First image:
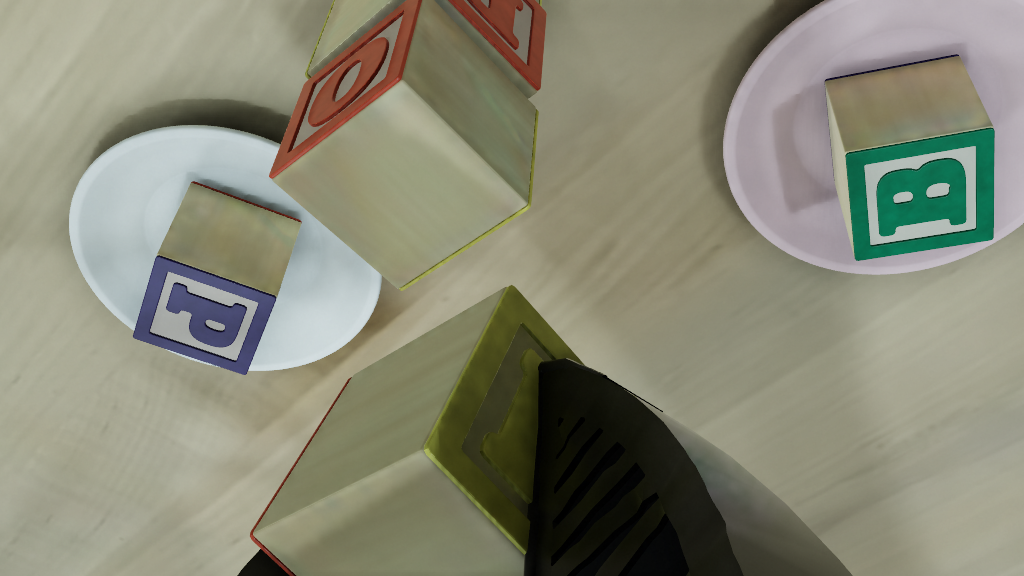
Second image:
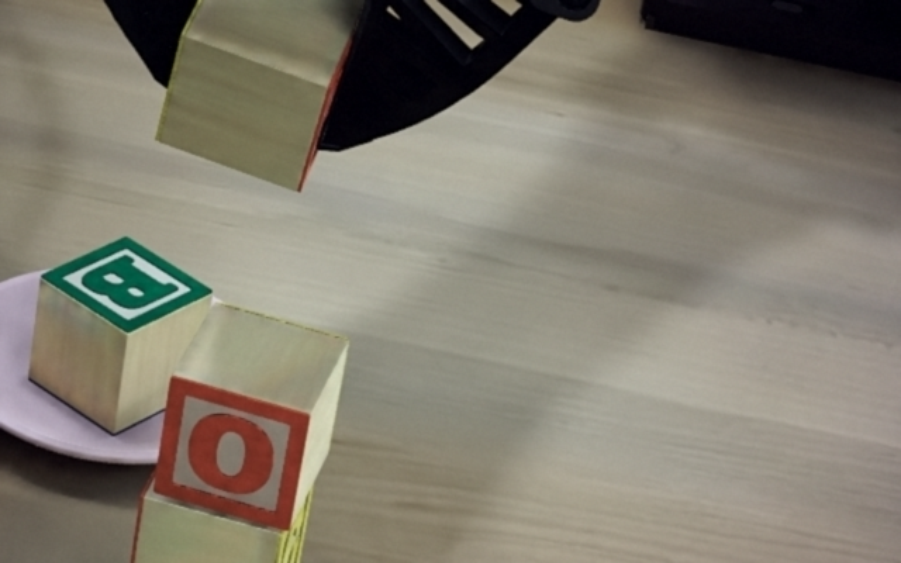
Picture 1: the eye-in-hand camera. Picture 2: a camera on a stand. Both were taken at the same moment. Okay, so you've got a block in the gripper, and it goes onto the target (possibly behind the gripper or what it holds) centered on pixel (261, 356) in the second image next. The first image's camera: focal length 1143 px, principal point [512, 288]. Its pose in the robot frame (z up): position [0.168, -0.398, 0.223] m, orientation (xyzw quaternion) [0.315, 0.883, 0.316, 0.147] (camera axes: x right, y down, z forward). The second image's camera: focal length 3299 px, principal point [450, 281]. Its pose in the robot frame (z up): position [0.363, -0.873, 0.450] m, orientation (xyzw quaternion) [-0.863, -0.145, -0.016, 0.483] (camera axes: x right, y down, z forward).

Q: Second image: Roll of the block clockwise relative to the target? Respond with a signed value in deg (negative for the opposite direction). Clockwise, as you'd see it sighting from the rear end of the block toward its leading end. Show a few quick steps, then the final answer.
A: Across its leading end, its midline runs from [176, 95] to [320, 147]
Matched to the target, that would run from [177, 93] to [319, 148]
So it's rolled about 2° counterclockwise
=> -2

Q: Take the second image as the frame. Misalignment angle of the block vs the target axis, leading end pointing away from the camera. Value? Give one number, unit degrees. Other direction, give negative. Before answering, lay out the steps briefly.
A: Leading end at [248, 121]
20 mm back along its center line: [268, 48]
If it were straight, that would be at [262, 32]
The difference has a component of 11.4 px closer to the camera
At about 2.48 px/mm, that's 11.4 / 2.48 = 4.6 mm
Its rear end leans asin(4.6 / 20) = 13° that way, so its leading end points farther from the camera
=> 13

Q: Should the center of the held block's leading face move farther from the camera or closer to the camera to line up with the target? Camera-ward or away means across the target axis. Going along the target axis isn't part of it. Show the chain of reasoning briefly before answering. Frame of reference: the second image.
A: The second image: leading end at [248, 121], target at [261, 356]
The first image: leading end at [500, 411], target at [399, 192]
Let g be the gap along the axis, d the offset away from the second image's camera, and s the offset to the right in the second image
s ≈ -10.1 mm
In the second image it looks 45.4 mm out along the axis: 0.83 g + 0.56 d + 0.01 s = 45.4
In the first image it looks 18.7 mm across the axis (right is positive): 0.92 d - 0.4 s = 18.7
Solving: g = 44.1 mm, d = 15.9 mm
=> closer

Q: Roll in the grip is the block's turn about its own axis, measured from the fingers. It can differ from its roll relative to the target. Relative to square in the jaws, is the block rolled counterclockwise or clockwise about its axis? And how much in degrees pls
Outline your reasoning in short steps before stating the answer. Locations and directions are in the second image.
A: Across its leading end, its midline runs from [176, 95] to [320, 147]
Square in the fingers, that would run from [177, 93] to [319, 148]
So it's rolled about 2° counterclockwise
=> counterclockwise, 2°

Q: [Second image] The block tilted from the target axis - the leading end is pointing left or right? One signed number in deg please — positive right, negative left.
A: -5

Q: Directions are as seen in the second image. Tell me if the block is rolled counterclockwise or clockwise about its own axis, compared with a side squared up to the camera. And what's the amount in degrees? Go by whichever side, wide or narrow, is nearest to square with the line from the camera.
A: clockwise, 6°

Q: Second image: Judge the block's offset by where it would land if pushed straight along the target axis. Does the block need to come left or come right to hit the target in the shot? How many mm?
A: Right, 10.1 mm
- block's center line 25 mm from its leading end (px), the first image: [433, 556]
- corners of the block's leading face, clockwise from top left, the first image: [349, 376], [511, 281], [660, 448], [490, 520]
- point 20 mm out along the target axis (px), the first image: [380, 274]
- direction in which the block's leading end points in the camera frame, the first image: [0.29, -0.57, 0.77]
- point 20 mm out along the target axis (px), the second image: [275, 273]
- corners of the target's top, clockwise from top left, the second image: [214, 299], [351, 338], [310, 416], [169, 376]
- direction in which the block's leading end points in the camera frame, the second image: [-0.24, 0.67, 0.70]
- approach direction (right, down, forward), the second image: [-0.17, 0.83, 0.53]
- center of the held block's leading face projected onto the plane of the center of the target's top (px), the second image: [219, 305]
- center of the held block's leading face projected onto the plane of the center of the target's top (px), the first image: [519, 206]
